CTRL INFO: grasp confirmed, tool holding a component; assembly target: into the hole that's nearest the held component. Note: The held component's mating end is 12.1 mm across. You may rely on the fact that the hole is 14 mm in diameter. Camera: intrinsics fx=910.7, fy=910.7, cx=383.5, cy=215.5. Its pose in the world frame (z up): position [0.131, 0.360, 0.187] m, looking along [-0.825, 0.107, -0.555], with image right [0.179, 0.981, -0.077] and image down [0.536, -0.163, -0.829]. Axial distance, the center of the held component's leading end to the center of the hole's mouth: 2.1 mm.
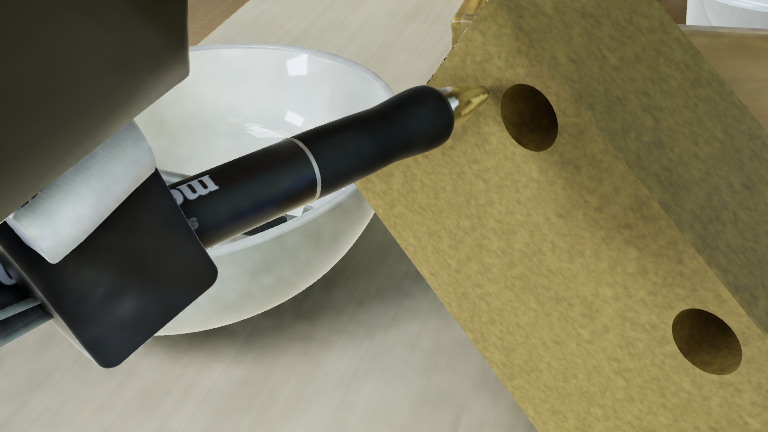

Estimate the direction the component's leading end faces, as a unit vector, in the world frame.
[-0.54, 0.84, -0.08]
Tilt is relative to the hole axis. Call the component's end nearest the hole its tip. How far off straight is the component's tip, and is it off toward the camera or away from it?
2.3°, away from the camera
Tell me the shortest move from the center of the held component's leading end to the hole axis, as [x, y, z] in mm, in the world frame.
[7.7, 5.1, -3.5]
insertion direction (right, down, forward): [0.72, -0.43, 0.54]
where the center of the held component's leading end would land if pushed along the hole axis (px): (491, 88)
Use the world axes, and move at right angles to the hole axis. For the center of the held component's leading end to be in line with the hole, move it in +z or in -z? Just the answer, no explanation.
-z
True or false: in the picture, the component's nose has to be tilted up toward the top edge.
True
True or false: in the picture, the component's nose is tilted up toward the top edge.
False
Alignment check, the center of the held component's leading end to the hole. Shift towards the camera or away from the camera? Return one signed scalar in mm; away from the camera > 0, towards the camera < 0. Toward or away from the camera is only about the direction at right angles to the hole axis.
-5.0
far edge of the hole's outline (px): (506, 129)
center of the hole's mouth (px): (528, 118)
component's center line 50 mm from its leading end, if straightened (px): (285, 199)
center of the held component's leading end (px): (484, 92)
